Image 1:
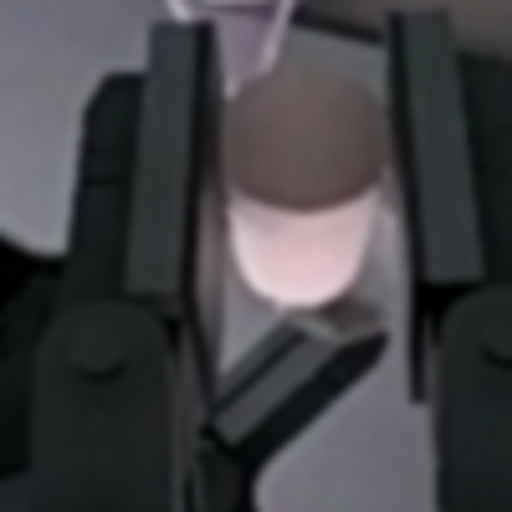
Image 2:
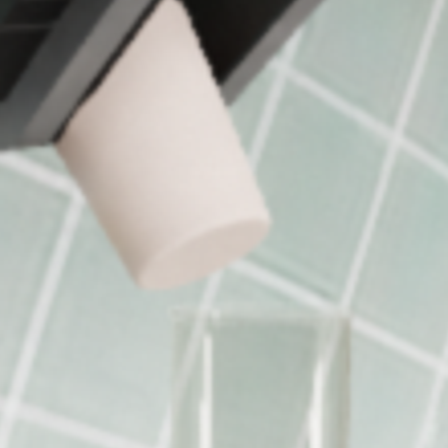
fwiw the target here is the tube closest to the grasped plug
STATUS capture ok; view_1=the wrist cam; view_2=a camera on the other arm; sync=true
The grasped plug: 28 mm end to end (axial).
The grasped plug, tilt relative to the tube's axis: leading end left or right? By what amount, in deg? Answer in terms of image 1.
right, 4 degrees
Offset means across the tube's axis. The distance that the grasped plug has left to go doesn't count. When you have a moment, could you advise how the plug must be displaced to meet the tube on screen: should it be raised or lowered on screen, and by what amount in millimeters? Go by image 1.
Lowered, 2.4 mm
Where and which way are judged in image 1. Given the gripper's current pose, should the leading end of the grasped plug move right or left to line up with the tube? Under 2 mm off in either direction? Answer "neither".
right
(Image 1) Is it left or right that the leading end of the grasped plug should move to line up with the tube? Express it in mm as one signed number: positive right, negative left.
6.2
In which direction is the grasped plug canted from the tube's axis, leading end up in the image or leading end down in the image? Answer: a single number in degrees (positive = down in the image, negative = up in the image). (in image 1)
31
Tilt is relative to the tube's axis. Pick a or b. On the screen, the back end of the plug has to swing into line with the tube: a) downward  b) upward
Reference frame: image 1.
a
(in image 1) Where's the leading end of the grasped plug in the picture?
(299, 250)
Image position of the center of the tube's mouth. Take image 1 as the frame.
(342, 266)
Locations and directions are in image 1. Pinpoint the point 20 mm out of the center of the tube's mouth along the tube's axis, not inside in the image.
(365, 278)
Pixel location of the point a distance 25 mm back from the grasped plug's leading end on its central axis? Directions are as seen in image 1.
(303, 146)
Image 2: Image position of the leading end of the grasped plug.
(204, 256)
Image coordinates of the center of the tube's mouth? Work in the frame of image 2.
(261, 307)
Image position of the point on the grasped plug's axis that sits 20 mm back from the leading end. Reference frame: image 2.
(126, 98)
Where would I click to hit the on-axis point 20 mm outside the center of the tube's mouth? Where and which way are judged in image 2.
(264, 120)
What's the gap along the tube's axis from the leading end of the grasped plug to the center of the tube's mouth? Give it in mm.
5.5 mm
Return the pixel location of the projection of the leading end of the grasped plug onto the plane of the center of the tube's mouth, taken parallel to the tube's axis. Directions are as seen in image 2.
(204, 308)
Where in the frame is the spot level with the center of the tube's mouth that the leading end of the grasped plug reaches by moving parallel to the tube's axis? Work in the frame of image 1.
(295, 248)
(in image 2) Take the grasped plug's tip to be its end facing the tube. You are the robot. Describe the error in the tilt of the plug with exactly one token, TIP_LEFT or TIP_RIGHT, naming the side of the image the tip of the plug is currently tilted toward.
TIP_RIGHT
